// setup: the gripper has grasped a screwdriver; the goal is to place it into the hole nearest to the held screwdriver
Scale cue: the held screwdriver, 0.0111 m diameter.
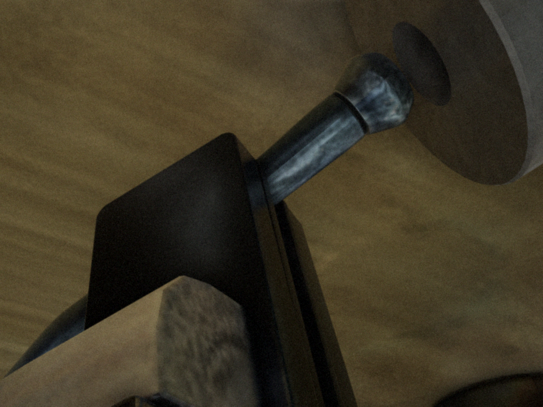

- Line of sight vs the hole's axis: 67 deg
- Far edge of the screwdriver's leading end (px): (383, 84)
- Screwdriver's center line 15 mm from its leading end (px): (306, 149)
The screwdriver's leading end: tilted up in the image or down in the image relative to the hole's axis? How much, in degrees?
Up, 7 deg
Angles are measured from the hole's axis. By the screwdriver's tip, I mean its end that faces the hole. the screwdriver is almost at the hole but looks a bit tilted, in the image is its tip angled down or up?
its tip is angled up.
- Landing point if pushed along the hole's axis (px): (419, 61)
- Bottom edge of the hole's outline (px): (444, 105)
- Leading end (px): (393, 77)
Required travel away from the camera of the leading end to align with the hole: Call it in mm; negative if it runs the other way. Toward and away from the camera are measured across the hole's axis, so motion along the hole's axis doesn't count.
0
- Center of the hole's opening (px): (420, 65)
